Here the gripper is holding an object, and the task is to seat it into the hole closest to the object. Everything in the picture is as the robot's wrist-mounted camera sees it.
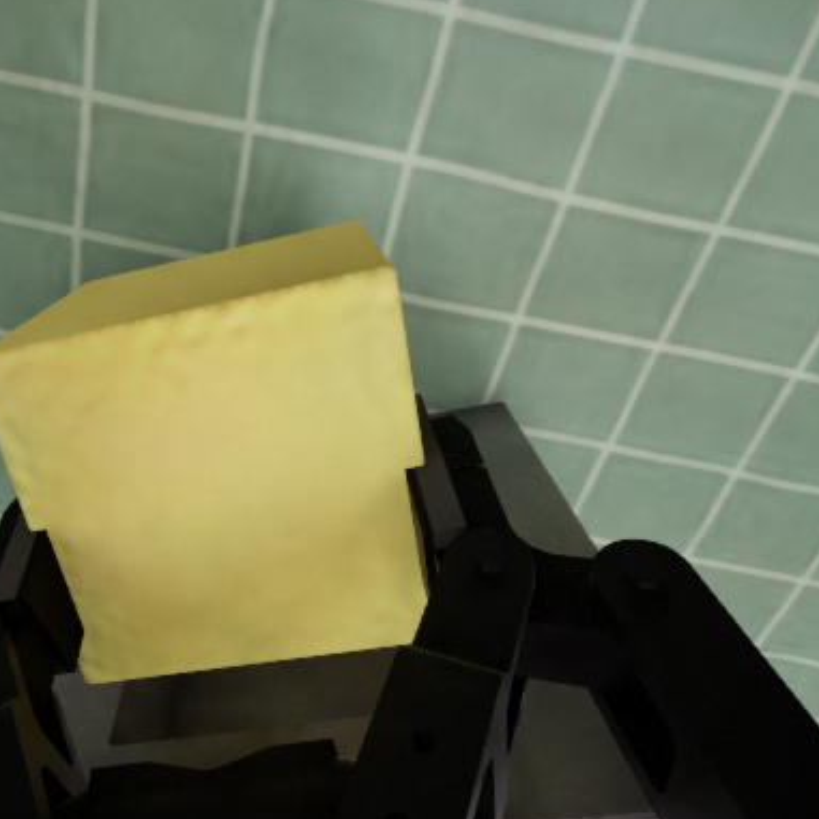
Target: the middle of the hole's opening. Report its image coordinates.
(279, 606)

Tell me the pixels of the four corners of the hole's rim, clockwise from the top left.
(160, 541), (407, 502), (462, 704), (107, 747)

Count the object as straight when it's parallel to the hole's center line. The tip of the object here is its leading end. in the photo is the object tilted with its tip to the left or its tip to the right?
left

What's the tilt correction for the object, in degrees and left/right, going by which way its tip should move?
2° right

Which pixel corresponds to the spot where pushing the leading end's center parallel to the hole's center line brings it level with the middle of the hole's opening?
(281, 608)

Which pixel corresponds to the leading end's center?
(269, 565)

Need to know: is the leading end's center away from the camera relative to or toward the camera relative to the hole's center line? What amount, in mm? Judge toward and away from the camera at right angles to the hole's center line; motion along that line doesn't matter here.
Toward, 1 mm

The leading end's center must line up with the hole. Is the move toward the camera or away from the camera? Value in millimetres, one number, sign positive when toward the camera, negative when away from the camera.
-1

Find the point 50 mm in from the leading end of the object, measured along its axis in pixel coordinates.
(222, 367)

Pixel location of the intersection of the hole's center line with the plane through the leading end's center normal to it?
(268, 563)

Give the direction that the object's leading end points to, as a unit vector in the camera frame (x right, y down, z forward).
[0.21, 0.91, 0.35]

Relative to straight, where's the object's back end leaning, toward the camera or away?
It's leaning away from the camera.

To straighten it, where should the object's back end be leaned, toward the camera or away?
It should be leaned toward the camera.

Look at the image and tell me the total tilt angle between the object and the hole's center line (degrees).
6°
